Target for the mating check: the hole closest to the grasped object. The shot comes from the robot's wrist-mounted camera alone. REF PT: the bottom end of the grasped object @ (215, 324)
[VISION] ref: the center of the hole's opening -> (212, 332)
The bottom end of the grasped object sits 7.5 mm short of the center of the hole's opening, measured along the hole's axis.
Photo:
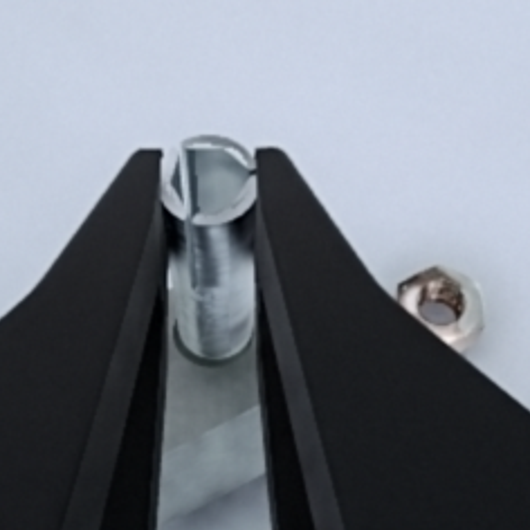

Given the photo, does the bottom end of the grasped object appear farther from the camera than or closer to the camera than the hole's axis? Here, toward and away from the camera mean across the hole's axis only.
closer
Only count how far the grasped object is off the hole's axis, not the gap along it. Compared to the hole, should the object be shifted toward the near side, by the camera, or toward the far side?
Toward the far side, 3 mm.
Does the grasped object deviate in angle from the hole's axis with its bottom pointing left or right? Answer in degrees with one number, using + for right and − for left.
+0.8
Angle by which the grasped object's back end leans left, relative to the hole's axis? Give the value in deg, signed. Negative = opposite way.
+0.8
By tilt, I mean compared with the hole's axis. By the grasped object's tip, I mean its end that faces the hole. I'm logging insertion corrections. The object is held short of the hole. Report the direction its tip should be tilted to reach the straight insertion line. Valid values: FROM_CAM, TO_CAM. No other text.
TO_CAM
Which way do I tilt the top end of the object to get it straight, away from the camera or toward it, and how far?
Away from the camera, 9.0 degrees
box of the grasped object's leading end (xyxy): [178, 291, 252, 358]
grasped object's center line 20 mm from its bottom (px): (212, 274)
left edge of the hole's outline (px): (172, 332)
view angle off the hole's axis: 27.2°
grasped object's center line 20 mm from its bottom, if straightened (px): (214, 252)
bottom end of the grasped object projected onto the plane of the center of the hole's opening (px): (215, 347)
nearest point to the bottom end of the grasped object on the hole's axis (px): (212, 309)
